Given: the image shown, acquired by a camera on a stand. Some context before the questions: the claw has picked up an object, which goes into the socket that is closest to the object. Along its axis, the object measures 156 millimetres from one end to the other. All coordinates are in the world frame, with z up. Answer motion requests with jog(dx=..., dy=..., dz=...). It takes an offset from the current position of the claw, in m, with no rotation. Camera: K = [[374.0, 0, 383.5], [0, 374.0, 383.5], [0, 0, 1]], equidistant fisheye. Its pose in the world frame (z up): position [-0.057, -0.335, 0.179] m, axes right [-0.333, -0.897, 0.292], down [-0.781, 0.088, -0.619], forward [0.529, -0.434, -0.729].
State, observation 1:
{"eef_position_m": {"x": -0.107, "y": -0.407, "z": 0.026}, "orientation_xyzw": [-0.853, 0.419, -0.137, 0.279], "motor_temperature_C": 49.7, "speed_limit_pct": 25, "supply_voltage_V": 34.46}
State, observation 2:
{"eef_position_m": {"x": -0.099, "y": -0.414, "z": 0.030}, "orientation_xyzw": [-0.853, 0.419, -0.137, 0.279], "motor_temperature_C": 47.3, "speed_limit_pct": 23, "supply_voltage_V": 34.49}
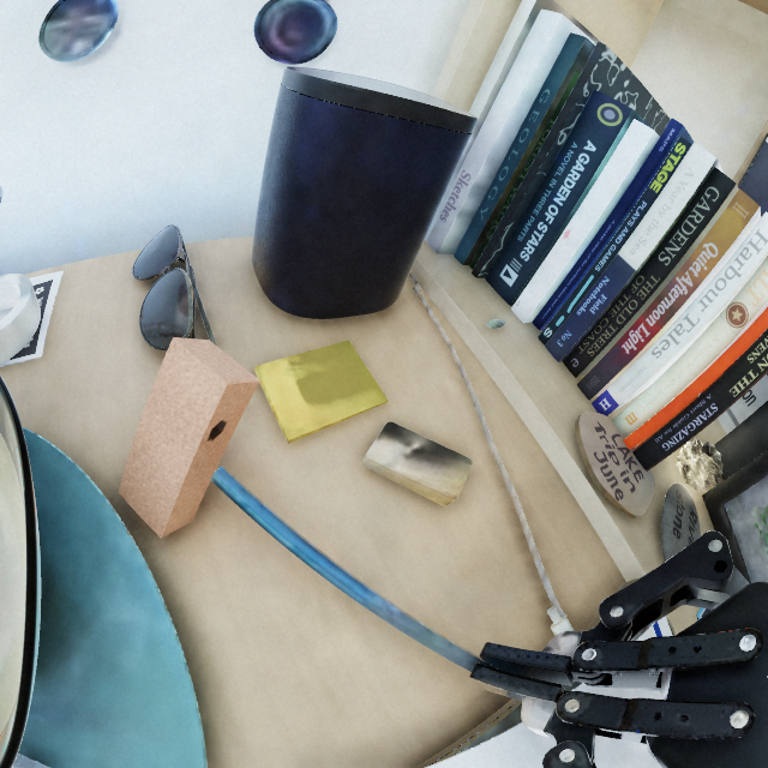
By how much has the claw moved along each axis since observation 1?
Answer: {"x": 0.008, "y": -0.007, "z": 0.004}
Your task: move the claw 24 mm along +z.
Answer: jog(dx=0.000, dy=0.000, dz=0.024)
